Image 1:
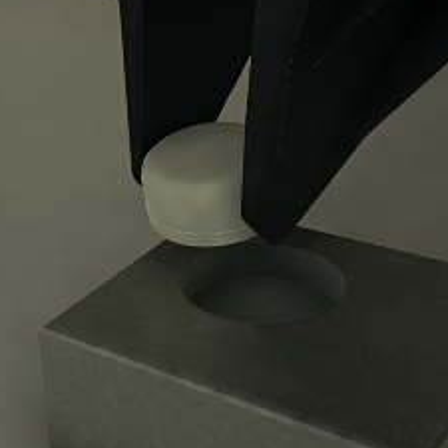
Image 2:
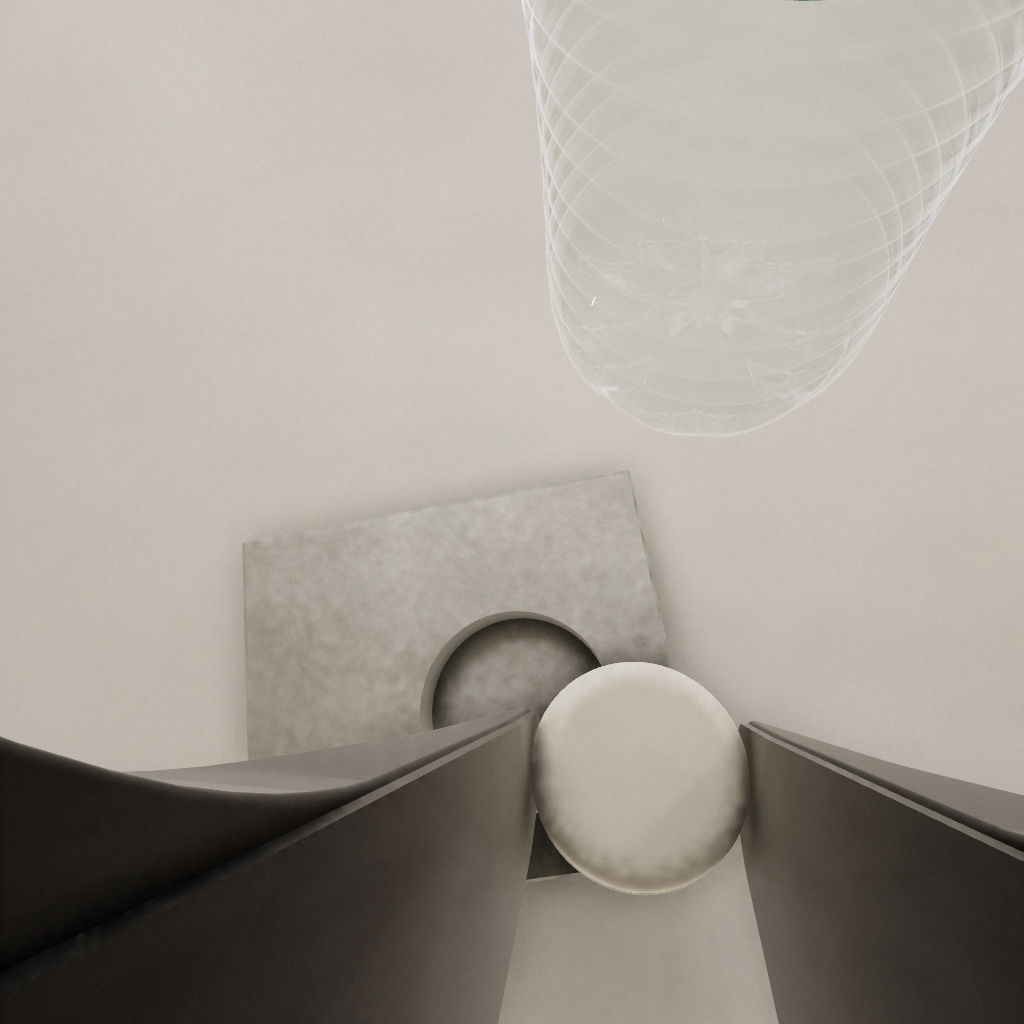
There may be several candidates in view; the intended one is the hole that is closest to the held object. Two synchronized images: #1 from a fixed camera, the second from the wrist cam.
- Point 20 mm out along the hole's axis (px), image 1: (258, 183)
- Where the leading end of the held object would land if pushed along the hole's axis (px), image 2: (634, 775)
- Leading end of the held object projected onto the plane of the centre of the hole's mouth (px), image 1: (218, 235)
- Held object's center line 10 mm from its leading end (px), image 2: (637, 767)
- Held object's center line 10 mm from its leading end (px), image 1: (209, 163)
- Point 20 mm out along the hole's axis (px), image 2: (495, 704)
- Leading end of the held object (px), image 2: (635, 778)
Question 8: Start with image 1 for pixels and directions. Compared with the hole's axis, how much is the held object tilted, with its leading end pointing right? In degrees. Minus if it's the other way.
7
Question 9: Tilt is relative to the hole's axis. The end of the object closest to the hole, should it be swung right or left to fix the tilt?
It should be swung left.
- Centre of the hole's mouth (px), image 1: (260, 280)
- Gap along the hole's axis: 6.9 mm
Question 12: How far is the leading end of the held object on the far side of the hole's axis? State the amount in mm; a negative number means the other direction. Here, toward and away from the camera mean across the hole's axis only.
18.8
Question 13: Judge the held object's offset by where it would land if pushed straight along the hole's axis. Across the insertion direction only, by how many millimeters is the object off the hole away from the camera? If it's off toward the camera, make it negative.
+18.8 mm
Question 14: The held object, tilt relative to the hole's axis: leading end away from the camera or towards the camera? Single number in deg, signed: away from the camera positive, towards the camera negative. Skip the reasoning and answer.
8
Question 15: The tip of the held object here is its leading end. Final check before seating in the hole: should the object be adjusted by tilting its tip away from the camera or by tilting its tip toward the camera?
It should be adjusted by tilting its tip 8° toward the camera.
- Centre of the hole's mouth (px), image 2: (515, 708)
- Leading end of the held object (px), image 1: (217, 205)
